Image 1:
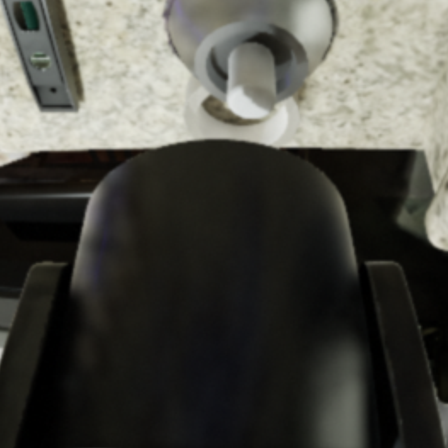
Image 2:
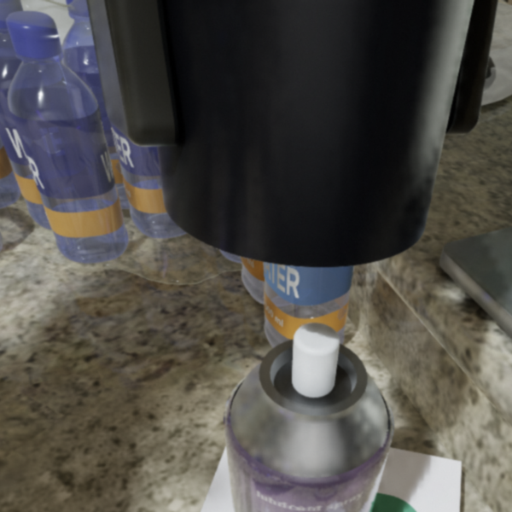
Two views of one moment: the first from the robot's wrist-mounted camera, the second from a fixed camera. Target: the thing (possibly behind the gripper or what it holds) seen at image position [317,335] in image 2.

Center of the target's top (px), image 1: (251, 104)
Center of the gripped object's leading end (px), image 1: (216, 235)
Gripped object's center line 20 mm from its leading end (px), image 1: (215, 327)
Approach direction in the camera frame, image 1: [0.11, -0.84, 0.54]
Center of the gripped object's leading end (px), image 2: (298, 204)
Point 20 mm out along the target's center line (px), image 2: (322, 269)
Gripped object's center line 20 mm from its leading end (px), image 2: (304, 89)
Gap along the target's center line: 37 mm
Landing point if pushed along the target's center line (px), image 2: (293, 341)
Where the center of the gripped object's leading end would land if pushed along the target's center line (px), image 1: (224, 104)
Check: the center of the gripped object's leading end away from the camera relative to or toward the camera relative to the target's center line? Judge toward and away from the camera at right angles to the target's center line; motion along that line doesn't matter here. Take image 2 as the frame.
Toward
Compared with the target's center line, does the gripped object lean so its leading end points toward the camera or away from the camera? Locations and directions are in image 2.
Toward
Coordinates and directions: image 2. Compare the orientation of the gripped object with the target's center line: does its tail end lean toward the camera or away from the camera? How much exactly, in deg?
7 degrees away
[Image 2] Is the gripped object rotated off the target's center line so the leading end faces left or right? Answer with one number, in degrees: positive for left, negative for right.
+1
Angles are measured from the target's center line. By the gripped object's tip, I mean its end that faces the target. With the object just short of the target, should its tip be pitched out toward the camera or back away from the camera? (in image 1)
Out toward the camera
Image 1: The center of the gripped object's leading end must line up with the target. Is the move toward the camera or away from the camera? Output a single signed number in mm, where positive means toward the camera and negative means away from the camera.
0
